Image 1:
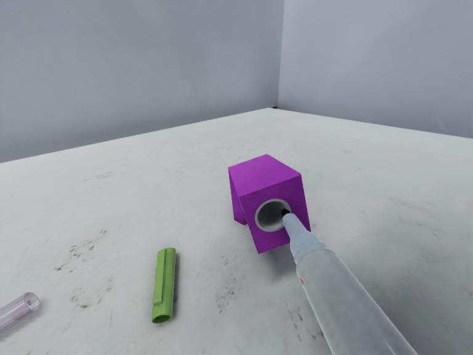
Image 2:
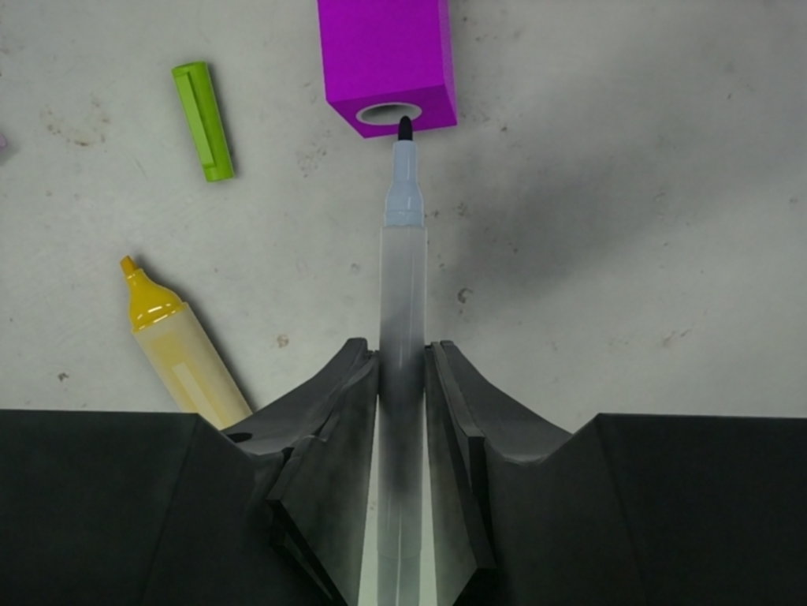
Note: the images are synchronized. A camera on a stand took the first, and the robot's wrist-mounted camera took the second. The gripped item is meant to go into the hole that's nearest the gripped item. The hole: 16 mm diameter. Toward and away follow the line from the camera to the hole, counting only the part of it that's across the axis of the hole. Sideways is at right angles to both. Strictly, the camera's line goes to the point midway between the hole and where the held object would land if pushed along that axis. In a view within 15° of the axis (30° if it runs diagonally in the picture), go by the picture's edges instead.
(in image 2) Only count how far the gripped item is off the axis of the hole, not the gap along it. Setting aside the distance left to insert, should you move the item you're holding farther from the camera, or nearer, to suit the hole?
Farther
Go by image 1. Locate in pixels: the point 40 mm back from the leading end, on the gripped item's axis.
[336, 296]
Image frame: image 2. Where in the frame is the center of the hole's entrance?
[388, 114]
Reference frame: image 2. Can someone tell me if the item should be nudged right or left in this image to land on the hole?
It should be nudged left.
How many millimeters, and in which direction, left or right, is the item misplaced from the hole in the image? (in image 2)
4.6 mm, right
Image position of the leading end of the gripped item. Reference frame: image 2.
[405, 115]
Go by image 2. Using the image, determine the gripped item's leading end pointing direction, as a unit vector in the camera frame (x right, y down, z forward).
[0.02, -1.00, -0.03]
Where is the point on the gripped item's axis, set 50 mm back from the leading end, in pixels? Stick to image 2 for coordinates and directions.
[402, 295]
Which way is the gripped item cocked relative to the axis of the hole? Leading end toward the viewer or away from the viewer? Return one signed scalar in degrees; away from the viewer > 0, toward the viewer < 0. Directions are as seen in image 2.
0
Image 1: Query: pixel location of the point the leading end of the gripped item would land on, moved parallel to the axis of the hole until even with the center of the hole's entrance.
[282, 207]
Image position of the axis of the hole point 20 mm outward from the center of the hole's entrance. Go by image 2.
[394, 184]
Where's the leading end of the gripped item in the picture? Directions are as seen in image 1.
[283, 209]
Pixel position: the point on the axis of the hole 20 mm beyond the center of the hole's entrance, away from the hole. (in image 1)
[292, 244]
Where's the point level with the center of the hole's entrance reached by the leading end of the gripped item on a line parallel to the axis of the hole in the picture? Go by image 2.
[405, 108]
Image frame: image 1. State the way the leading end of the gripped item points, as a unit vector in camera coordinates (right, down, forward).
[-0.05, -0.34, 0.94]
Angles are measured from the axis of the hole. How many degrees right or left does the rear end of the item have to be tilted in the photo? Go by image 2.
6° right.
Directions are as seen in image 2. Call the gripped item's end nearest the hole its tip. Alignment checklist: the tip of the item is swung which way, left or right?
right
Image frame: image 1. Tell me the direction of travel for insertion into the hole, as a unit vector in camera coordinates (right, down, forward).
[-0.15, -0.32, 0.93]
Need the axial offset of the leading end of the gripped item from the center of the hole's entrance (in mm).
1.9 mm
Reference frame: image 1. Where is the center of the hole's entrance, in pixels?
[273, 215]
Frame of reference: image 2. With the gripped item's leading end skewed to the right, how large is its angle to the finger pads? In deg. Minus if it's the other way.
0
